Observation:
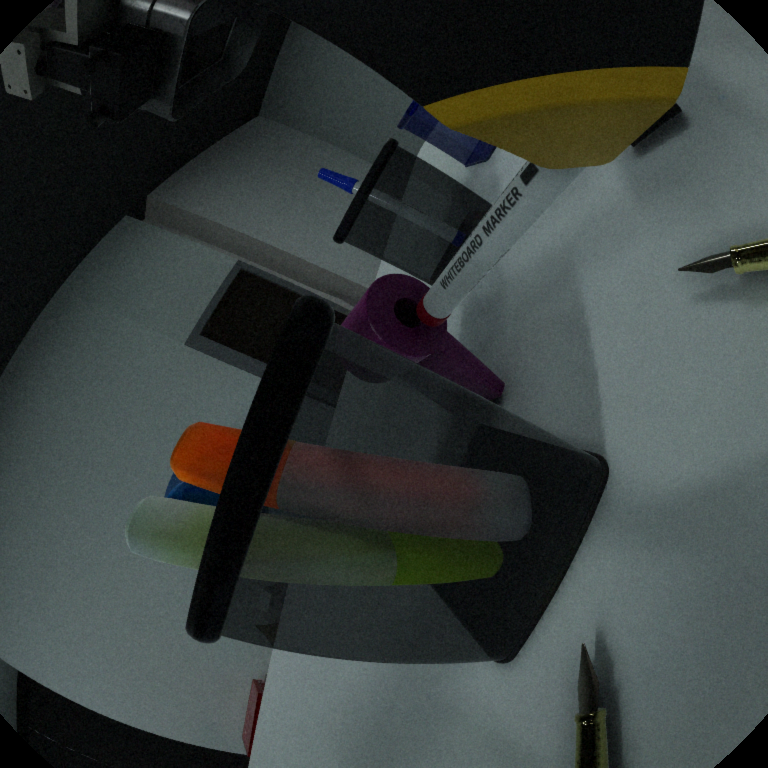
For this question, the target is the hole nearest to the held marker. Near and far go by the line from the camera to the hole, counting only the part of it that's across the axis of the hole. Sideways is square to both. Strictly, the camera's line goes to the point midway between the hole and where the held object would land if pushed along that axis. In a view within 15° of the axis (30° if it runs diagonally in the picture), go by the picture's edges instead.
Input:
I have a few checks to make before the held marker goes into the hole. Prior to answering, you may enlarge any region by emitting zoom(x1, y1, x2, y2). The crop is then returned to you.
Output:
zoom(380, 190, 570, 380)
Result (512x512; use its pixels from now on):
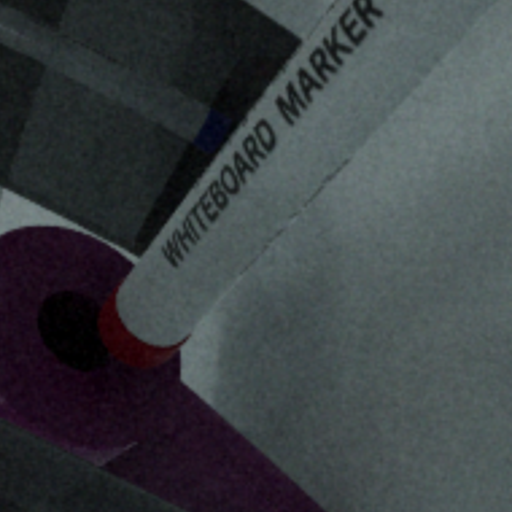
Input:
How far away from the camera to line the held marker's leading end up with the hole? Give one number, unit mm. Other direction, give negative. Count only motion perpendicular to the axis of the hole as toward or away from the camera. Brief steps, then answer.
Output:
Leading end at [136, 331], hole at [78, 330]
Gap along the axis ≈ 6.0 mm
Pushed straight in, it lands at [117, 347]
Its miss has a component of 17.7 px away from the camera
Scale that way ≈ 4.77 px/mm
Offset = 17.7 / 4.77 = 3.7 mm
So: -3.7
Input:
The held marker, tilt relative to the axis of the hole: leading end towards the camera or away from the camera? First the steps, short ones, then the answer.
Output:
If it were straight, the held marker would be seen about 43° from end-on
It's seen about 35° from end-on
Its back end leans 43 - 35 = 8° towards the camera, so its leading end points away from the camera
So: away
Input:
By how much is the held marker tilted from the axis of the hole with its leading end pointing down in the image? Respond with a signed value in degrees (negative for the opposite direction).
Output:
6
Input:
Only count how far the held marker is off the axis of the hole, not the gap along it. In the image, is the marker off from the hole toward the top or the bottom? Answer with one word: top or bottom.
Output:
bottom
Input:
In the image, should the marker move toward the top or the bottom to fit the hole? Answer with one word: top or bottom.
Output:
top
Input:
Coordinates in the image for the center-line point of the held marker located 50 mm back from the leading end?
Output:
[298, 138]
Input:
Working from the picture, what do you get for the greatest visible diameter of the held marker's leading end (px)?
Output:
84 px
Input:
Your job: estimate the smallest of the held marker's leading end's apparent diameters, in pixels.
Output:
68 px
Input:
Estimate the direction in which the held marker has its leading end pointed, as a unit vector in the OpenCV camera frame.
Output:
[-0.25, 0.26, 0.93]
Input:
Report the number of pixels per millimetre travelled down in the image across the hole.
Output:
6.4
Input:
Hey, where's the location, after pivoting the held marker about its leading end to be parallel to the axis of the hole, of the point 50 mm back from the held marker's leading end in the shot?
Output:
[357, 150]
